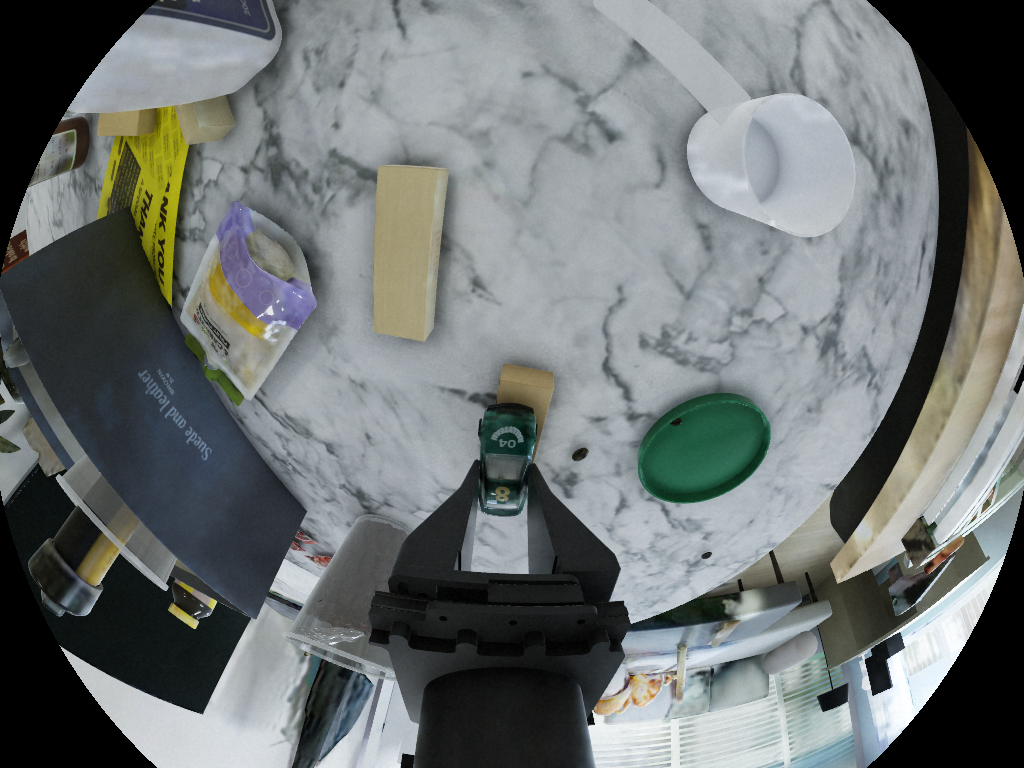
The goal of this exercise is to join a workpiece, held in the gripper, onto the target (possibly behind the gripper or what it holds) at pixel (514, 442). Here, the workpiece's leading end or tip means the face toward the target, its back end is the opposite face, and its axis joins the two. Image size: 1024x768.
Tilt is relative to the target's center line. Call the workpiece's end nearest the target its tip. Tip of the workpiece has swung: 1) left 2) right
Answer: 1

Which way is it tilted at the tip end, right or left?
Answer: left

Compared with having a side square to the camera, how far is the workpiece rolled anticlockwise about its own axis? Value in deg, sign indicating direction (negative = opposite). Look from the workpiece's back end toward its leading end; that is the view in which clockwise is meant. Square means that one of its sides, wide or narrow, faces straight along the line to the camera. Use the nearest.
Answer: -3

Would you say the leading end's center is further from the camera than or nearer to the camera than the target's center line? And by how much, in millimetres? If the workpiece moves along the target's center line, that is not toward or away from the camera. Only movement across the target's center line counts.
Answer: further, 4 mm

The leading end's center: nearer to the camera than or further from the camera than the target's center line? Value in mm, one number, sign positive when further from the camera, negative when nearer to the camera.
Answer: 4

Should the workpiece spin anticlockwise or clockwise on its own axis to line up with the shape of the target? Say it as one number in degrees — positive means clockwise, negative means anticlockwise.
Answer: 4

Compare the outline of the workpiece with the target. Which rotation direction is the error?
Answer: Counterclockwise

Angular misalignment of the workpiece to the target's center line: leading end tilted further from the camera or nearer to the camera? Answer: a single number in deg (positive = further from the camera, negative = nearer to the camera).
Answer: 3

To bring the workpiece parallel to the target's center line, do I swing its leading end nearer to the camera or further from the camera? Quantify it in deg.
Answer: nearer, 3°

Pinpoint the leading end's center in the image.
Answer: (505, 451)

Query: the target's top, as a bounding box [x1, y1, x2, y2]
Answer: [483, 378, 554, 490]

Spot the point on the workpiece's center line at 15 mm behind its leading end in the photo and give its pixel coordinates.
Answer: (505, 472)

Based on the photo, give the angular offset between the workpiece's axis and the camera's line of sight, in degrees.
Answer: 43°

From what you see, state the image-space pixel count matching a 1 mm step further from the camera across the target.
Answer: 1.4

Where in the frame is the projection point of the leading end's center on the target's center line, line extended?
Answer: (513, 447)

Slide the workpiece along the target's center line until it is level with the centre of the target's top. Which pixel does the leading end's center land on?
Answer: (506, 446)
